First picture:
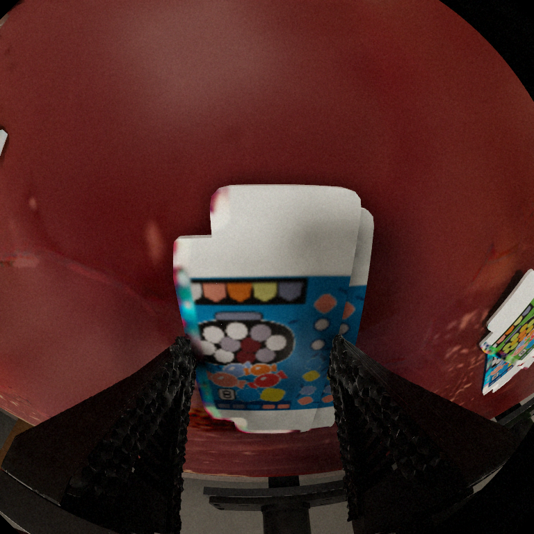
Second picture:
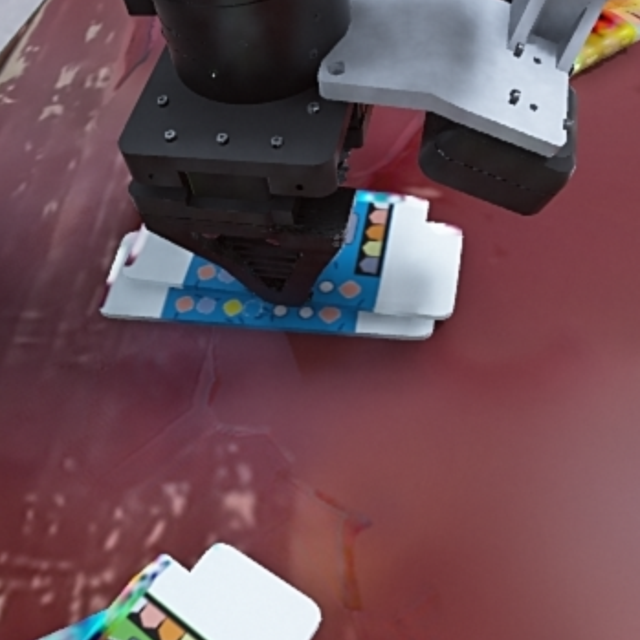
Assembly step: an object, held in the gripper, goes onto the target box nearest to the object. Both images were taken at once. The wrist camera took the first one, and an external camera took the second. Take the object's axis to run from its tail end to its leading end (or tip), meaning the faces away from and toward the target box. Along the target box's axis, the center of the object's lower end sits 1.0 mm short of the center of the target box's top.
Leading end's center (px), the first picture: (261, 355)
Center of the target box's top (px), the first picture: (287, 365)
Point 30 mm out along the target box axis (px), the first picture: (295, 424)
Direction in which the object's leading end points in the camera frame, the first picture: [-0.02, -0.44, 0.90]
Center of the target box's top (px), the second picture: (268, 264)
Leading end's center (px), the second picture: (293, 243)
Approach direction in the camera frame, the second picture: [0.15, 0.57, 0.80]
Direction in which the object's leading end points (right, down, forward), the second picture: [0.15, 0.58, 0.80]
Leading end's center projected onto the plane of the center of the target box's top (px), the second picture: (294, 244)
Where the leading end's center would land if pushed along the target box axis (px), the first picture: (261, 354)

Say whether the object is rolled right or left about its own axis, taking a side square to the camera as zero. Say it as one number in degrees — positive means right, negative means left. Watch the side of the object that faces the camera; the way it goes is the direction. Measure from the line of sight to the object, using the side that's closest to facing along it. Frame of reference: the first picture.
+1

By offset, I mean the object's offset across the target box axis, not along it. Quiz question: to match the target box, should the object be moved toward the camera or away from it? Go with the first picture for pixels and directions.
Away from it

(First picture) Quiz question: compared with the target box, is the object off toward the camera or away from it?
Toward it

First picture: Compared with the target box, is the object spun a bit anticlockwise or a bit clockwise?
clockwise

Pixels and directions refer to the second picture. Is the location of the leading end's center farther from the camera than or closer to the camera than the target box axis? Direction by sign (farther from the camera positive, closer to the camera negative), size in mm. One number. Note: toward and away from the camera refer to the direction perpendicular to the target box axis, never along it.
+7.7

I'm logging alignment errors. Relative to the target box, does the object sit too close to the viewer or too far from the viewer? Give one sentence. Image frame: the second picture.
It sits too far from the viewer.

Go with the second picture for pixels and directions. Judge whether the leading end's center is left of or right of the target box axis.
Right
